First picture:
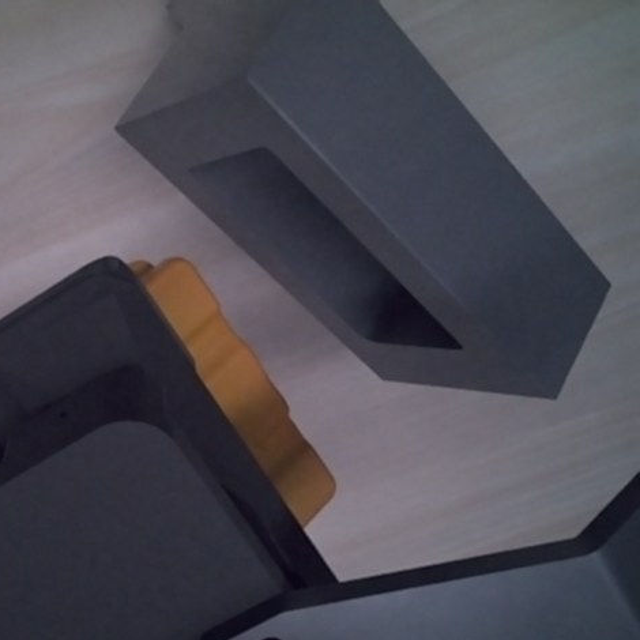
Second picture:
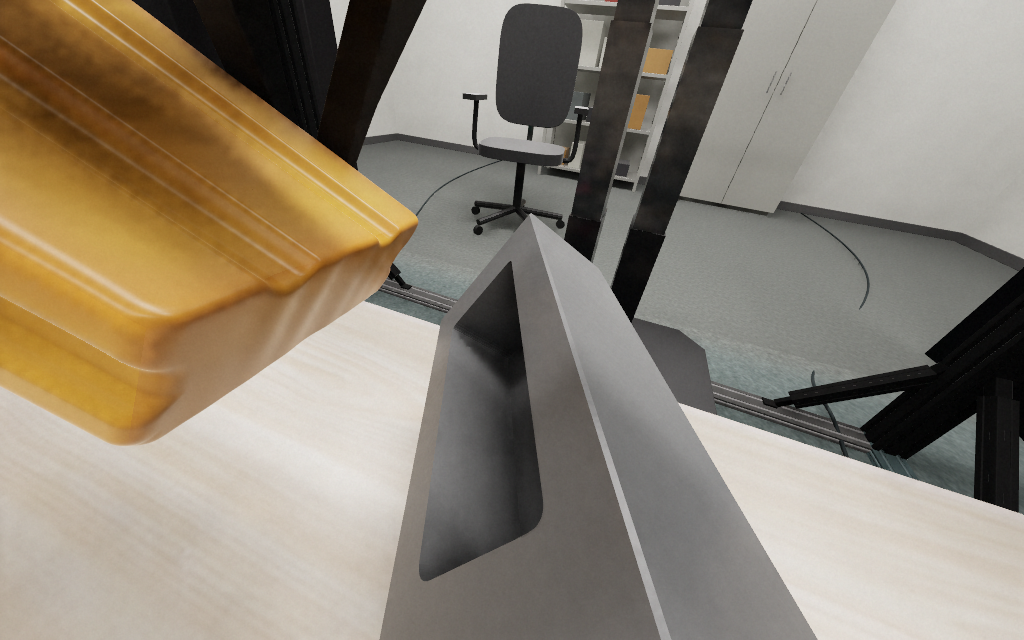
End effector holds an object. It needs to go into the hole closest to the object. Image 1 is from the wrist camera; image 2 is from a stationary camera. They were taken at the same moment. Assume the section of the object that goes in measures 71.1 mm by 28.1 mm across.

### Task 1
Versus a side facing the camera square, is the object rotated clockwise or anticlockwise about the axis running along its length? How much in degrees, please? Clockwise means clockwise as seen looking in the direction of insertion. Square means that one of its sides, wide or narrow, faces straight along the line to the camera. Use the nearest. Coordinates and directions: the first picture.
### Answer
25 degrees clockwise
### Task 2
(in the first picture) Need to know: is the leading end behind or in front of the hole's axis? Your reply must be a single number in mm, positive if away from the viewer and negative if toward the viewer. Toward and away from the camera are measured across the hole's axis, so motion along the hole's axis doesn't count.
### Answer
-0.5
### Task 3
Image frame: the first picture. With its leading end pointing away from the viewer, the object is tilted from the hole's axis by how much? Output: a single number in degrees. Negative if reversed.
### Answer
6
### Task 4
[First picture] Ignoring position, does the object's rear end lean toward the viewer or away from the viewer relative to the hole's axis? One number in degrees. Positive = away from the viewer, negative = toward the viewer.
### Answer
-6
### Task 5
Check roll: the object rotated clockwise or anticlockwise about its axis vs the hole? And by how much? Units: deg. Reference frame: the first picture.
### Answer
1 degree anticlockwise
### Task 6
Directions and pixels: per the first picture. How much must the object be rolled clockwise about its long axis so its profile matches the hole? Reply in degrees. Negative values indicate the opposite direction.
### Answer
1
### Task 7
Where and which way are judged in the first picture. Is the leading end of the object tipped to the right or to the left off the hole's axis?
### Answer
Right
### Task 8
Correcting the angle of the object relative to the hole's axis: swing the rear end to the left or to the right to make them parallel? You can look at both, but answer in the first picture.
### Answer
Right
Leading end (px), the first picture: (238, 370)
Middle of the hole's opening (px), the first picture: (325, 258)
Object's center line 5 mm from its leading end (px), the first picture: (224, 383)
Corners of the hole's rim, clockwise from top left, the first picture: (183, 167), (266, 145), (467, 350), (369, 344)
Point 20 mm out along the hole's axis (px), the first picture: (286, 323)
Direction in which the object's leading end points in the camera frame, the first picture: [0.73, -0.62, 0.29]
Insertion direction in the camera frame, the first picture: [0.53, -0.81, 0.25]
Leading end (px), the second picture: (332, 300)
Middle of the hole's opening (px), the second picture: (477, 377)
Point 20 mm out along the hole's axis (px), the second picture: (403, 341)
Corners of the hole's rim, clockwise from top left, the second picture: (511, 259), (546, 522), (414, 595), (452, 326)
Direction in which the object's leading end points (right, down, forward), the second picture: [0.80, 0.58, 0.16]
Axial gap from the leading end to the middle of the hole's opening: 36.3 mm
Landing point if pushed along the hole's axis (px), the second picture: (473, 371)
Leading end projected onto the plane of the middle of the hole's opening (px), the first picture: (310, 250)
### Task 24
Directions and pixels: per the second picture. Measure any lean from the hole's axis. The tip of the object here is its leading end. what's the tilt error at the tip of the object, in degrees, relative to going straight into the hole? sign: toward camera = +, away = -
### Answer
+14°
